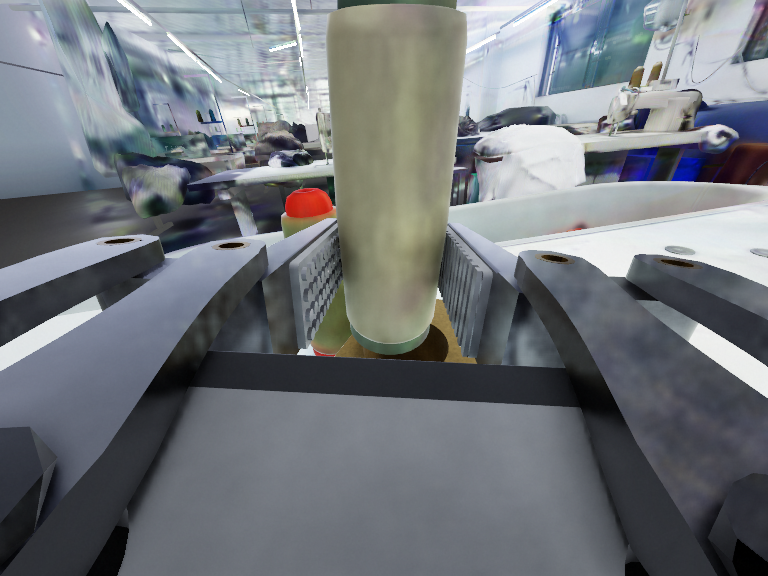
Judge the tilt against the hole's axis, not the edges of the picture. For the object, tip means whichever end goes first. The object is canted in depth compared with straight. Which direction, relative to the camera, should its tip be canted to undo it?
Toward the camera
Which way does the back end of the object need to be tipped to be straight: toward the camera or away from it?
The back end needs to be tipped away from the camera.
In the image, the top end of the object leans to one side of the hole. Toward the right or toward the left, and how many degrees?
Toward the right, 4°
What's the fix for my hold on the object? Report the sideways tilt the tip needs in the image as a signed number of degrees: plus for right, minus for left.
4°
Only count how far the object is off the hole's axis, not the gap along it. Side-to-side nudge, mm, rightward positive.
6.7 mm
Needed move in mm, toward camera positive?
3.3 mm
